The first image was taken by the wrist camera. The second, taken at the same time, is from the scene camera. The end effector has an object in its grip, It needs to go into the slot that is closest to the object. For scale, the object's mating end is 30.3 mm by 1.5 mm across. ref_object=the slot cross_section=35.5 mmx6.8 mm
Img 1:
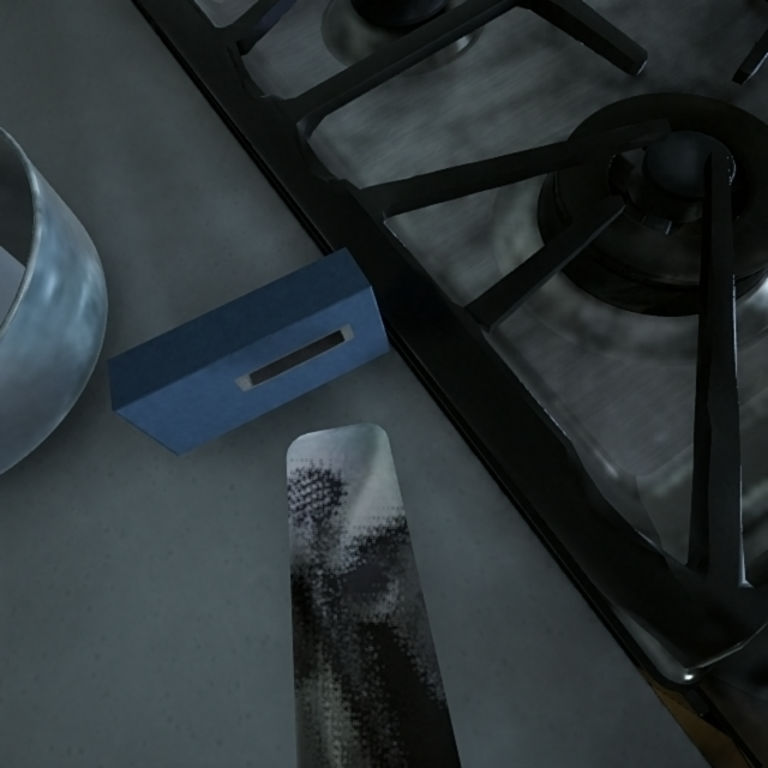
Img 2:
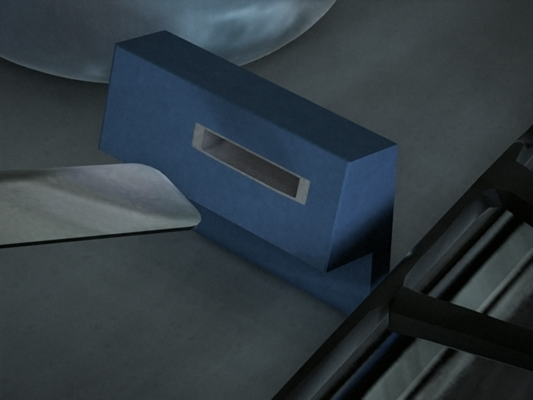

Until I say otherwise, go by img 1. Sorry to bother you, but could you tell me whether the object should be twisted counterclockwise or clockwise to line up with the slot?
Counterclockwise

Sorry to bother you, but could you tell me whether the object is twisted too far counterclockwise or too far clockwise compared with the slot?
Clockwise

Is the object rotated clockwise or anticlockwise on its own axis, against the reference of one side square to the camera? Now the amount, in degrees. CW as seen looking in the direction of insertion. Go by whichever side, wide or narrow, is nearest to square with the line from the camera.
anticlockwise, 5.1°

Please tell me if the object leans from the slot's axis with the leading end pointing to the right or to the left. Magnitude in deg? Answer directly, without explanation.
right, 14.1°

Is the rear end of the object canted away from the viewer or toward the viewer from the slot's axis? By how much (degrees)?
toward, 2.6°

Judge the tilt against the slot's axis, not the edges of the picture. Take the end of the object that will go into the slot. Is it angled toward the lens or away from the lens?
Away from the lens

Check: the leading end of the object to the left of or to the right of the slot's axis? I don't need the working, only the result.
right
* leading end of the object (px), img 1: (335, 429)
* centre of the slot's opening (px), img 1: (296, 358)
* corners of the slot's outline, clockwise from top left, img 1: (244, 376), (340, 329), (345, 341), (253, 387)
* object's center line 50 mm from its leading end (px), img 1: (358, 606)
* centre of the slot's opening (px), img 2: (249, 163)
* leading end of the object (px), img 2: (180, 194)
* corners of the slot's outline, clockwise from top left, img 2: (204, 128), (300, 178), (295, 199), (200, 149)
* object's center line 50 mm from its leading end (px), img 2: (23, 209)
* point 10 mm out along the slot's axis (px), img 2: (226, 171)
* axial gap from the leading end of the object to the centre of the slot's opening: 3.2 cm
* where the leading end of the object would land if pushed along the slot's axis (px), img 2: (254, 167)
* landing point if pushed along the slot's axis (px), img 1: (302, 356)

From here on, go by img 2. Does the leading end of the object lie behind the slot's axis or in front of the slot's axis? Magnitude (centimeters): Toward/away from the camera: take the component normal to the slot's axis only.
in front, 0.1 cm
